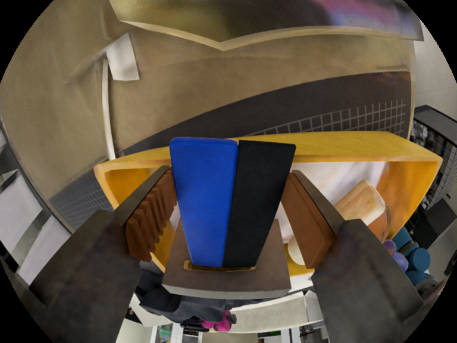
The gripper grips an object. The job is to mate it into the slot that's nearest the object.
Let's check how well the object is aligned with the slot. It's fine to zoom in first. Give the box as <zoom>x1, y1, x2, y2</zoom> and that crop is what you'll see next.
<zoom>120, 70, 360, 310</zoom>
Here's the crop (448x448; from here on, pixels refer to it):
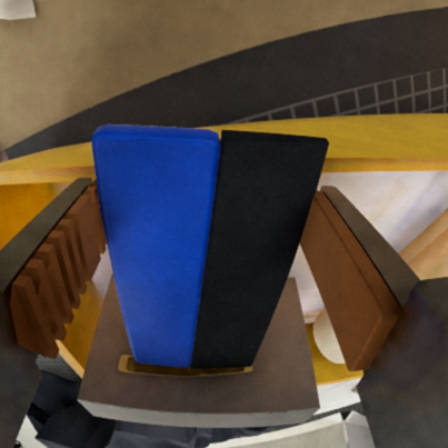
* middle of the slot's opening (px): (184,368)
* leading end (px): (194,363)
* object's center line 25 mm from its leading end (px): (198,335)
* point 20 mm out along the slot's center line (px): (182,347)
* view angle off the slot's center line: 23.8 degrees
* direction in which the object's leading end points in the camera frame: [-0.07, 0.82, 0.57]
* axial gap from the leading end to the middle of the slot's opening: 4.4 mm
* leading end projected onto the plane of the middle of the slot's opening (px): (194,367)
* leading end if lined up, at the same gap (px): (184,363)
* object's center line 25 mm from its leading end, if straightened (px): (192,334)
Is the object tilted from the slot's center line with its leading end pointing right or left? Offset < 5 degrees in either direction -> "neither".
neither
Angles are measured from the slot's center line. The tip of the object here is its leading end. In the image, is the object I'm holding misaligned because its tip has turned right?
No
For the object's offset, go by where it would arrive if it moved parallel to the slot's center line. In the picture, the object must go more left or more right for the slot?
More left
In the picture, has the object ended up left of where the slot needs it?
No
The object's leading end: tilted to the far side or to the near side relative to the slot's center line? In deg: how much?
far side, 1.1 degrees
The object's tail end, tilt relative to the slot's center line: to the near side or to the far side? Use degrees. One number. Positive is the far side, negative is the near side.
-1.1
